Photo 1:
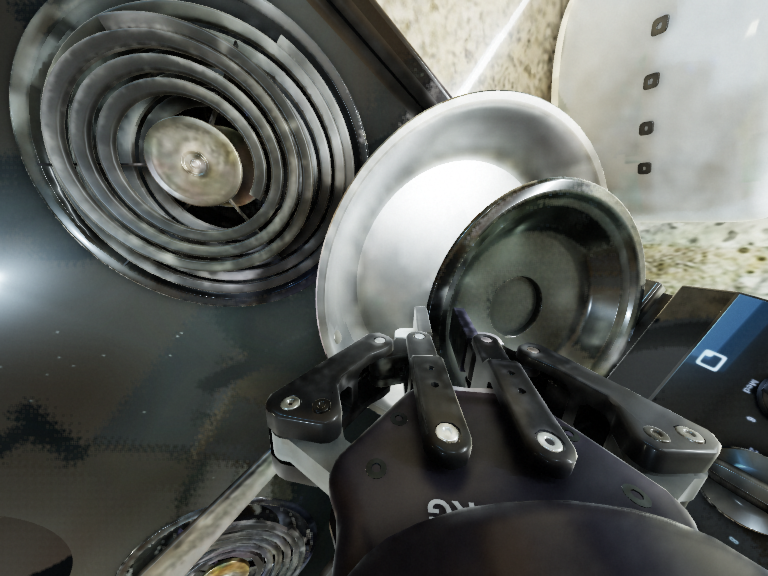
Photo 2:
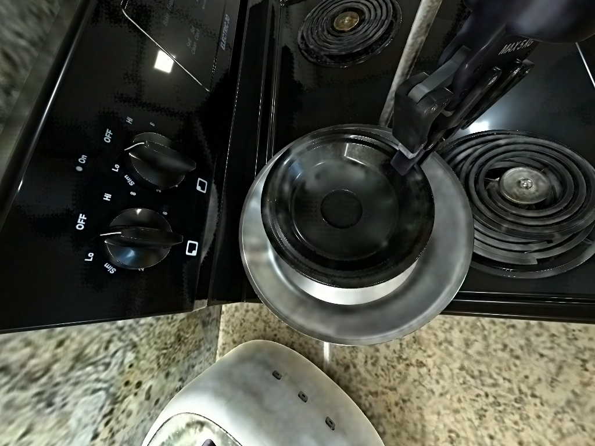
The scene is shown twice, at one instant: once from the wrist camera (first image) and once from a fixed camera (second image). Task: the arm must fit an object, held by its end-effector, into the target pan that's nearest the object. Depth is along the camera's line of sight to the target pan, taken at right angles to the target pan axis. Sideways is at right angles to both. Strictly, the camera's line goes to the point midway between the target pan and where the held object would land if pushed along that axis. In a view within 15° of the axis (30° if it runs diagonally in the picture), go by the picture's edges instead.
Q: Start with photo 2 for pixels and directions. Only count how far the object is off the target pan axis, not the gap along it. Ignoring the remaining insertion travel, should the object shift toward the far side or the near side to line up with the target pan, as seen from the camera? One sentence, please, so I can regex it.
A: It should shift toward the near side.
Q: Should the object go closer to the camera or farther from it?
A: Closer
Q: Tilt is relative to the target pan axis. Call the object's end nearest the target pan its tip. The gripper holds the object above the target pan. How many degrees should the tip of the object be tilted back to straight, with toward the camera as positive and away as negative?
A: +2°
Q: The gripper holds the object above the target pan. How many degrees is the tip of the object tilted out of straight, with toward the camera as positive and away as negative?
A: -2°
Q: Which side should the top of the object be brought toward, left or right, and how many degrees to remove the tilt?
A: Left, 7°
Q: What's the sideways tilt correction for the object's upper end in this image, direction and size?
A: Left, 7°
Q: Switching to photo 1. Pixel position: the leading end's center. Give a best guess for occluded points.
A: [512, 305]
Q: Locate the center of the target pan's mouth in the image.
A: [484, 288]
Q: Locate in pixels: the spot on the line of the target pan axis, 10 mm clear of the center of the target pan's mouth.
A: [491, 292]
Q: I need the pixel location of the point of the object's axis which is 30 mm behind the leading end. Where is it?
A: [541, 318]
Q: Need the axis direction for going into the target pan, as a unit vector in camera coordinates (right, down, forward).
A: [-0.34, -0.33, 0.88]
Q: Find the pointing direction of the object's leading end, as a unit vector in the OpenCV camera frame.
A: [-0.25, -0.25, 0.93]
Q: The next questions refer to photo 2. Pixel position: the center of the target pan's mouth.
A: [341, 219]
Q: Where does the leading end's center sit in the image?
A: [340, 209]
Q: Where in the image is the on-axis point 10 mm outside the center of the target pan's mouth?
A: [341, 217]
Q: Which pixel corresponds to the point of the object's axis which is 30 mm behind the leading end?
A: [342, 201]
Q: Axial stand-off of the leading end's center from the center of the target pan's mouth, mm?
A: 37 mm
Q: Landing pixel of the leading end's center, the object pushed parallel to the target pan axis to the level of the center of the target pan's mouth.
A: [342, 218]
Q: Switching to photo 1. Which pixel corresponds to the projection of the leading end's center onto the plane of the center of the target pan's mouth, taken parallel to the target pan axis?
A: [482, 290]
